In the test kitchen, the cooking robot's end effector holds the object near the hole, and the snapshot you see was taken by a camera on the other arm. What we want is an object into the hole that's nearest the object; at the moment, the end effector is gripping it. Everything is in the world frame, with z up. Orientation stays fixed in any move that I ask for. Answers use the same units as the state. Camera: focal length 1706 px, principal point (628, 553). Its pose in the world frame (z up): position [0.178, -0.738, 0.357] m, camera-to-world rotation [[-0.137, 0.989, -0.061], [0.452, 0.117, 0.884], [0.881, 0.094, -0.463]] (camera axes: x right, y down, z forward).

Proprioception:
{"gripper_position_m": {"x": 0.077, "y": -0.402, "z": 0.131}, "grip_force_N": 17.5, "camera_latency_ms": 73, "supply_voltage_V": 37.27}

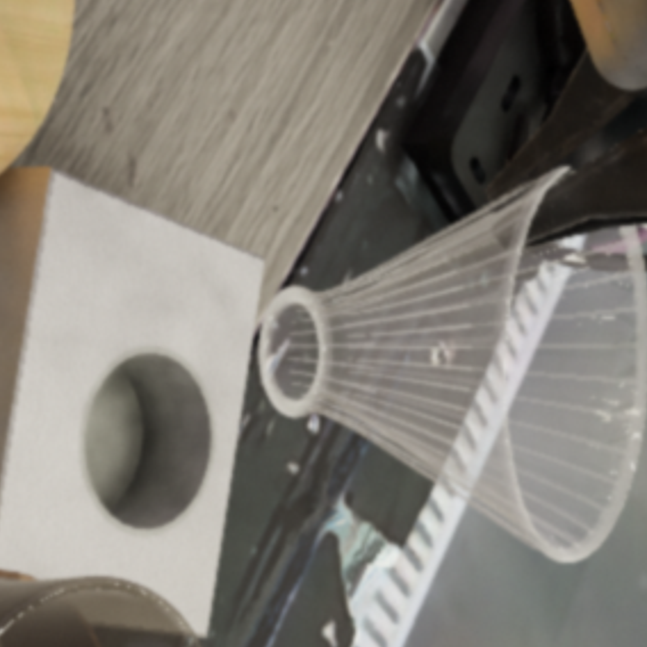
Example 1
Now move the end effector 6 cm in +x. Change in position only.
{"x": 0.060, "y": 0.000, "z": 0.000}
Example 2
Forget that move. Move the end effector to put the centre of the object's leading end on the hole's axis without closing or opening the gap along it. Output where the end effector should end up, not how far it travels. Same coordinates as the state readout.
{"x": 0.105, "y": -0.415, "z": 0.131}
